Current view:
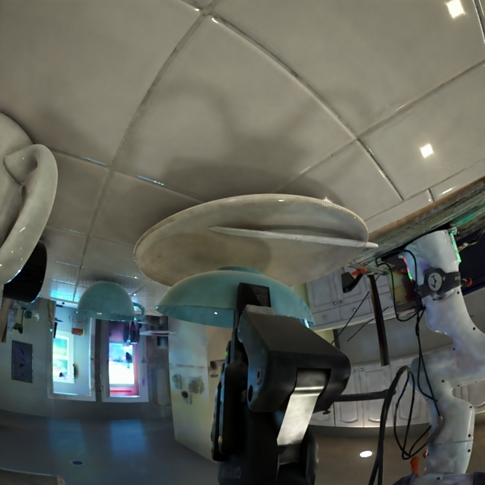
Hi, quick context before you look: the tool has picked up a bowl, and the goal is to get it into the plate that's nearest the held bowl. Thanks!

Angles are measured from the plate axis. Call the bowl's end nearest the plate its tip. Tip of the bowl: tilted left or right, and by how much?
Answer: Right by 9°
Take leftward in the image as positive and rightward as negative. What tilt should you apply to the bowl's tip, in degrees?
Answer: 9°
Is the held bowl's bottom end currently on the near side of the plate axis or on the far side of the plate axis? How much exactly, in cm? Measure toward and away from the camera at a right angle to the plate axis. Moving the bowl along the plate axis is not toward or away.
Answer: Unclear from this view: probably between 0.3 cm to the far side and 1.6 cm to the far side. A closer look or another angle would help.
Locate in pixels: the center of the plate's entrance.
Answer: (252, 266)
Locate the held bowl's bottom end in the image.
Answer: (239, 275)
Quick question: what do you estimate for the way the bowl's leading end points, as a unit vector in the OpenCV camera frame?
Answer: [0.09, -0.90, 0.42]
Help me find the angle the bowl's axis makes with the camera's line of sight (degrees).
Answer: 73°
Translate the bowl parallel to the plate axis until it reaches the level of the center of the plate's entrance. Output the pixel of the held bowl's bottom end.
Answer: (238, 270)
